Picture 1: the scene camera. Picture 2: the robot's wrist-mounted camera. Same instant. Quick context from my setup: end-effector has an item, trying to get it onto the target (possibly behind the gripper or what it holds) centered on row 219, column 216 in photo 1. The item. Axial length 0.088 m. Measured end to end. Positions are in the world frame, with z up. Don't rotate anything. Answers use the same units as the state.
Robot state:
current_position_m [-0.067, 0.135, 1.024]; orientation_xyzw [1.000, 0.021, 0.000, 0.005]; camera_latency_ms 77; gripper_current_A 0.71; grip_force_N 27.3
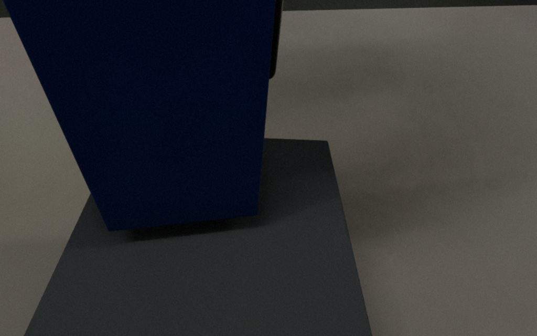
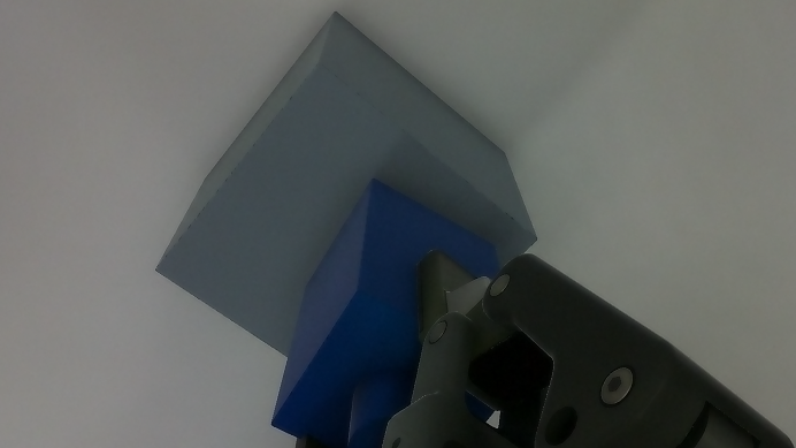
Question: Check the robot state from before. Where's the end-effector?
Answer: [-0.067, 0.135, 1.024]

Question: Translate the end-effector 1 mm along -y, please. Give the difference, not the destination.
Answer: [0.000, -0.001, 0.000]
